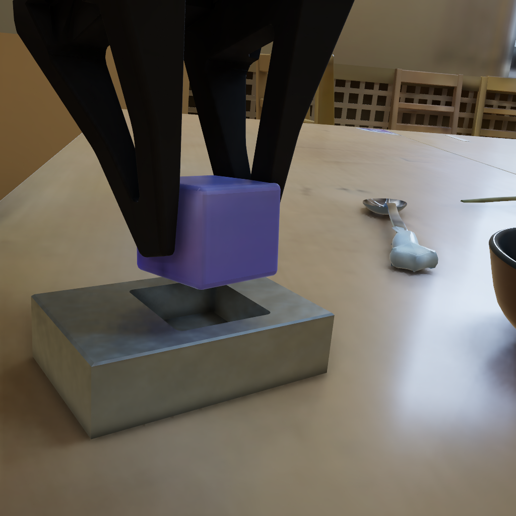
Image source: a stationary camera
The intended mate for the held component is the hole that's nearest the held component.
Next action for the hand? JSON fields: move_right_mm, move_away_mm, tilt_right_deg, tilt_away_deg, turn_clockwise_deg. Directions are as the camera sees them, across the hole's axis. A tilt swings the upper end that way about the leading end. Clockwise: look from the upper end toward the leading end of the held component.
{"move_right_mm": -1.8, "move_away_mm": -0.6, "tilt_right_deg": 3, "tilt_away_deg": -5, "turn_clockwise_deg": 8}
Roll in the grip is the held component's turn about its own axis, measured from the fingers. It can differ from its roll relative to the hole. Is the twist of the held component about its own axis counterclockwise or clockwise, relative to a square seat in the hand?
counterclockwise
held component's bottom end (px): [206, 272]
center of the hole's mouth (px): [198, 301]
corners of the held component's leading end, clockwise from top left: [134, 269], [212, 257], [279, 276], [199, 292]
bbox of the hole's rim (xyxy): [127, 277, 273, 331]
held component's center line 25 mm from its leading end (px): [207, 184]
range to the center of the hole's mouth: 17.7 cm
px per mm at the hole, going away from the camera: 1.3
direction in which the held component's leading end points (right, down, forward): [-0.03, 0.98, 0.21]
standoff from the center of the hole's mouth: 8.7 mm
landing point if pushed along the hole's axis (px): [204, 301]
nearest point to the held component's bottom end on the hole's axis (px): [200, 273]
